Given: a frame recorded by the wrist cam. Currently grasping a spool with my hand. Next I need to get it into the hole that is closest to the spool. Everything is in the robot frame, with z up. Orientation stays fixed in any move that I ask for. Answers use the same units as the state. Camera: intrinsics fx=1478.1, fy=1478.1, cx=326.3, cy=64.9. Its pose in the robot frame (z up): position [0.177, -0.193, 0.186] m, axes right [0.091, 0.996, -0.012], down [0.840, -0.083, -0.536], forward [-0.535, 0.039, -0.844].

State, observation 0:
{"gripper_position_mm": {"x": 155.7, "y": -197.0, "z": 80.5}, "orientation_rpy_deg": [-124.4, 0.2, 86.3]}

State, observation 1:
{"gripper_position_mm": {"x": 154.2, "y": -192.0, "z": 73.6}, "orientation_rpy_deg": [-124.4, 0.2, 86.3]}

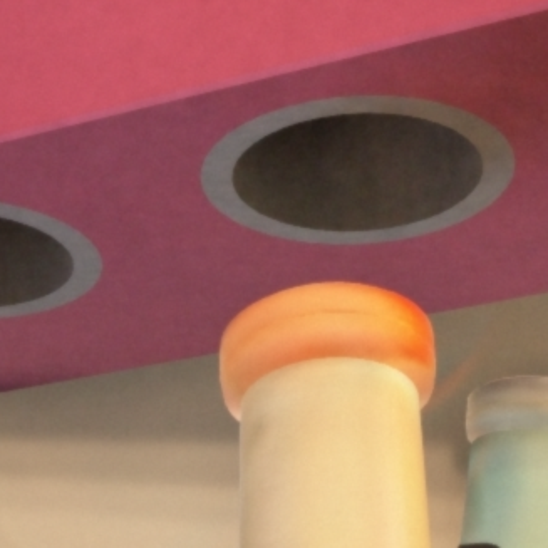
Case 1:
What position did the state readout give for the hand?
{"x": 154.2, "y": -192.0, "z": 73.6}

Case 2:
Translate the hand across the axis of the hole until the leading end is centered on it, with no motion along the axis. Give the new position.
{"x": 154.4, "y": -188.6, "z": 67.3}

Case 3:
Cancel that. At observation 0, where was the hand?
{"x": 155.7, "y": -197.0, "z": 80.5}

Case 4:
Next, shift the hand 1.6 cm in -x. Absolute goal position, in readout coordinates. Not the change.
{"x": 138.2, "y": -192.0, "z": 73.6}
